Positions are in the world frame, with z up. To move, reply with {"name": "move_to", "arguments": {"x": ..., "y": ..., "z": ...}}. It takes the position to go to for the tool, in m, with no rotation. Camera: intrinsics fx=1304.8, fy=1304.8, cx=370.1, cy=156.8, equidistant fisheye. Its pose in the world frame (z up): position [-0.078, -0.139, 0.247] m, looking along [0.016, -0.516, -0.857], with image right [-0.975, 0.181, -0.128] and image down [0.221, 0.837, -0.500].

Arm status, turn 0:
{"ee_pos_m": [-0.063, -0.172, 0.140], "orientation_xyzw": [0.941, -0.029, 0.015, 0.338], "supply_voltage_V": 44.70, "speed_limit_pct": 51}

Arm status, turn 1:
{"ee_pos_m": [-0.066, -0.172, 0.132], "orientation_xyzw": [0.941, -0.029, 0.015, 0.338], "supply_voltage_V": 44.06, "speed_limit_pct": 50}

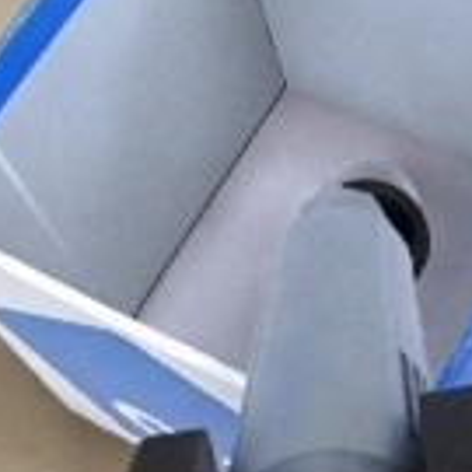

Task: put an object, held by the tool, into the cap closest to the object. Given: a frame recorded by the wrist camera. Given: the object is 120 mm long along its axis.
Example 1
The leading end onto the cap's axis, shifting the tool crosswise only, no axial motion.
{"name": "move_to", "arguments": {"x": -0.069, "y": -0.169, "z": 0.130}}

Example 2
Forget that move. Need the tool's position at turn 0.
[-0.063, -0.172, 0.140]

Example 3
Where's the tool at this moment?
[-0.066, -0.172, 0.132]
